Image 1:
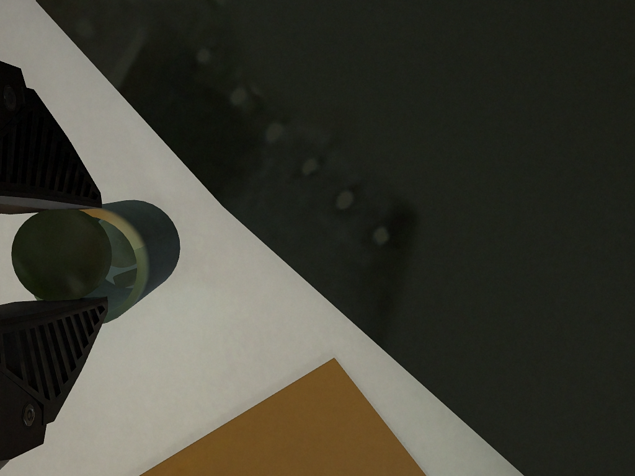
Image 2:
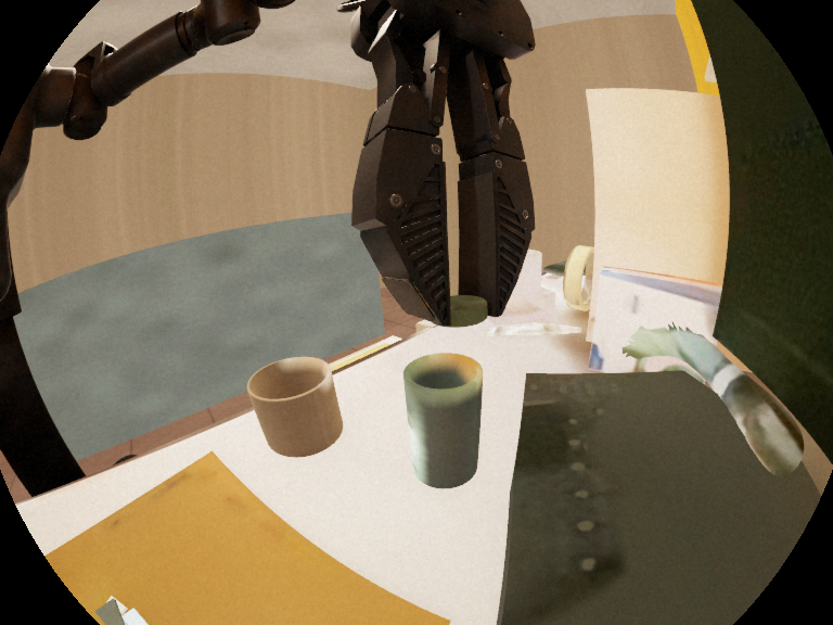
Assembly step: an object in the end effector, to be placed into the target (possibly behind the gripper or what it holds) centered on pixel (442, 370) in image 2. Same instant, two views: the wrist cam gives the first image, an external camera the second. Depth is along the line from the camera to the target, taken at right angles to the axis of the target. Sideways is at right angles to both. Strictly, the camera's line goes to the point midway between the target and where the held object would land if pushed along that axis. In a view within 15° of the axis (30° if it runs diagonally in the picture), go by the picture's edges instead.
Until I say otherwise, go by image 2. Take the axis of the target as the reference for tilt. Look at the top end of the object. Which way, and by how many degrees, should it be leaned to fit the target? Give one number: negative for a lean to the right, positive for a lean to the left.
-2°
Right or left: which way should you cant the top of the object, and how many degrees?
Right, 2 degrees
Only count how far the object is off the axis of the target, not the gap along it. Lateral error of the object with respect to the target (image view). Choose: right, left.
Right
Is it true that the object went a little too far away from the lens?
Yes
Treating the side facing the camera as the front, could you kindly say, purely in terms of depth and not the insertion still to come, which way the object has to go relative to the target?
Toward the front
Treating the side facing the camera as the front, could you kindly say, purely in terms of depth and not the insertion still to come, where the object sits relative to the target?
Behind it
